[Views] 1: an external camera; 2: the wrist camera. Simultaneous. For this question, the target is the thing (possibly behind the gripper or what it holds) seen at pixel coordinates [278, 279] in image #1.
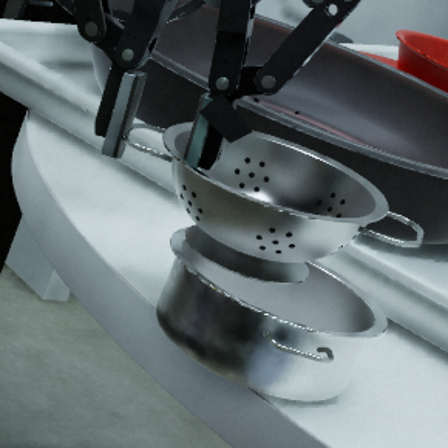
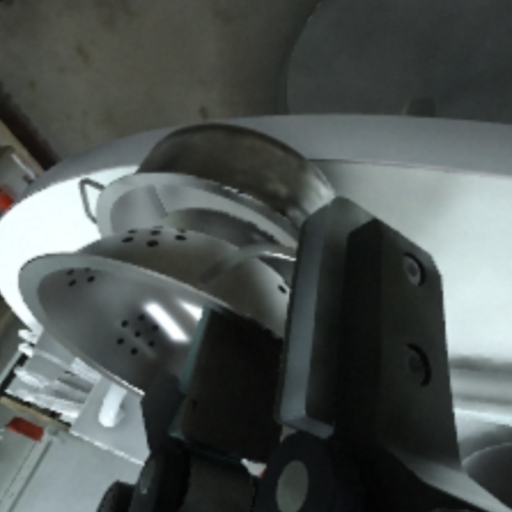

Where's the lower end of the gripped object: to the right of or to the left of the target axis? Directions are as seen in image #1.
Left
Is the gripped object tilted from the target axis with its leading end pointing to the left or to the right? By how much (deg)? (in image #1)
3 deg right
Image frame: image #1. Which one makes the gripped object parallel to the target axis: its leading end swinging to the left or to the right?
Left
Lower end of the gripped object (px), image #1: (246, 254)
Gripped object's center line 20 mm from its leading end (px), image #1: (260, 212)
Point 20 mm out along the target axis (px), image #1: (296, 238)
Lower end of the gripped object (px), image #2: (227, 268)
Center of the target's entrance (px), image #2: (212, 273)
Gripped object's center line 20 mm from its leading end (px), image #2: (204, 315)
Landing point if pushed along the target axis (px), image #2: (232, 258)
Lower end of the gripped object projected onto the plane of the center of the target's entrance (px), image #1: (242, 264)
